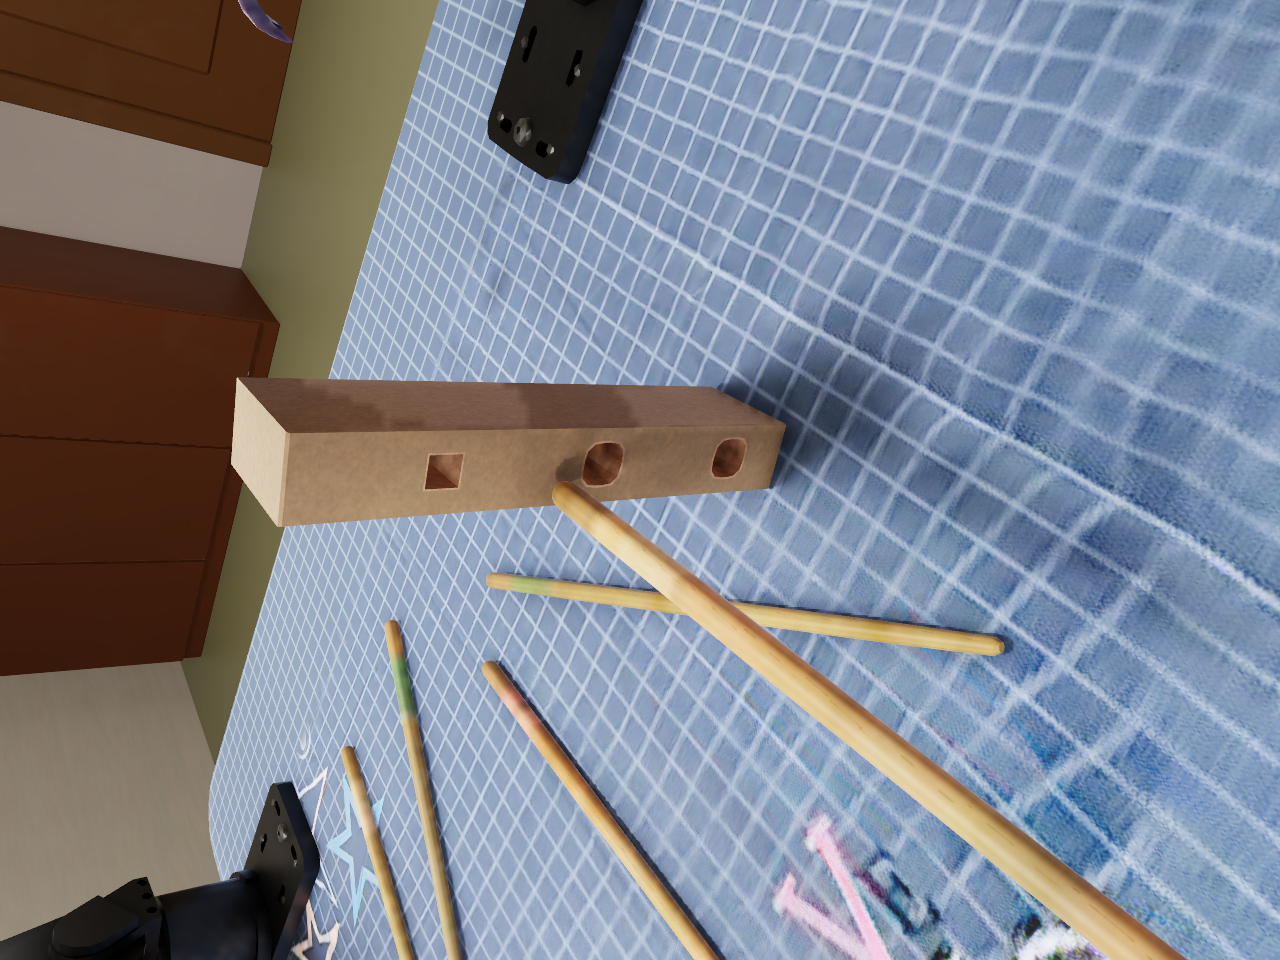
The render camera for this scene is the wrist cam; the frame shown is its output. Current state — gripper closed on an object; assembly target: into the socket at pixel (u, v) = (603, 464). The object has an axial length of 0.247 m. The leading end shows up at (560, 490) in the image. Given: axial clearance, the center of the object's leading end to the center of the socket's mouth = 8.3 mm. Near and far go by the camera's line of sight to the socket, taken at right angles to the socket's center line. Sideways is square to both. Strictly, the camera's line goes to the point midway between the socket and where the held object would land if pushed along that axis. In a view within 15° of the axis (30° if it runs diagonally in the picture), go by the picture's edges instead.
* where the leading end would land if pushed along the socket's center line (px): (543, 477)
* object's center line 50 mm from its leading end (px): (675, 582)

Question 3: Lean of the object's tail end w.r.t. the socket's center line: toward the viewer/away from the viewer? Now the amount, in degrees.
toward, 1 deg
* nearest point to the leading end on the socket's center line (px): (620, 475)

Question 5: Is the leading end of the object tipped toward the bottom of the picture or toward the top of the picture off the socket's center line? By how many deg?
up, 1 deg

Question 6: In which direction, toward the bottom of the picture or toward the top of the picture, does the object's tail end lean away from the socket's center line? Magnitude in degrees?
down, 1 deg

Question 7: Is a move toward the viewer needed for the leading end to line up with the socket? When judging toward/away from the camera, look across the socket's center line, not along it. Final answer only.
no

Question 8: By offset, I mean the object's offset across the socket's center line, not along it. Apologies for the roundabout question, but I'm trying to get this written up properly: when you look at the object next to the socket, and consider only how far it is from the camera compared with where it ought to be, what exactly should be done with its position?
Move it farther from the camera
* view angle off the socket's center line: 43 deg
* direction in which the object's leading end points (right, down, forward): [-0.57, -0.40, 0.72]
